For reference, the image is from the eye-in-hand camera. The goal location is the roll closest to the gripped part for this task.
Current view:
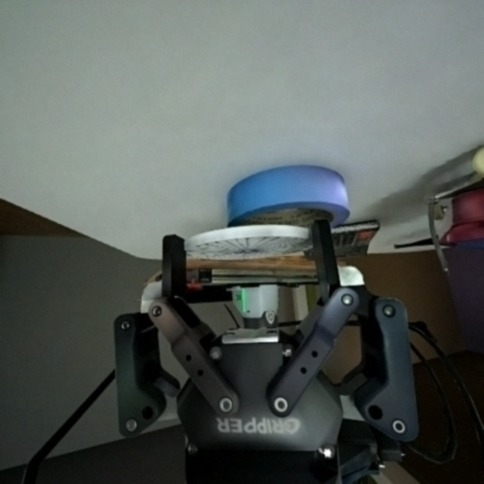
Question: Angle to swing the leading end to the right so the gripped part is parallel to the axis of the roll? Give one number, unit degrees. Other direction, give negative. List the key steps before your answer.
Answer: Leading end at (249,242)
10 mm back along its center line: (250,254)
If it were straight, that would be at (249,254)
The difference has a component of 0.1 px to the right
At about 1.26 px/mm, that's 0.1 / 1.26 = 0.1 mm
Its rear end leans asin(0.1 / 10) = 1° that way, so its leading end points to the left
So: 1
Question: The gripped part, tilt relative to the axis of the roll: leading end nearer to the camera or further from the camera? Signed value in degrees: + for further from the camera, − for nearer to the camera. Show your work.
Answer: If it were straight, the gripped part would be seen about 77° from end-on
It's seen about 79° from end-on
Its rear end leans 79 - 77 = 2° further from the camera, so its leading end points nearer to the camera
So: -2
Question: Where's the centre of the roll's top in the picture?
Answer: (285,225)
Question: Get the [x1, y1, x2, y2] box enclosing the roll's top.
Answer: [227, 201, 349, 239]
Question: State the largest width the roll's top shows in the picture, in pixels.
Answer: 123 px
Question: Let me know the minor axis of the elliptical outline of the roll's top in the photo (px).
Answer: 35 px
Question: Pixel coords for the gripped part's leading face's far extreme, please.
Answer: (254,251)
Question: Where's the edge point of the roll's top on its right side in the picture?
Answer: (346,220)
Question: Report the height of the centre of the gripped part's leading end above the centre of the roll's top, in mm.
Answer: 13.2 mm
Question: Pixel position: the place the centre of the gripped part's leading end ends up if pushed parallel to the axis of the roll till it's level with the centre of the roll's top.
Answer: (248,226)
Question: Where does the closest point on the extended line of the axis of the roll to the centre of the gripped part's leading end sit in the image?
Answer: (286,240)
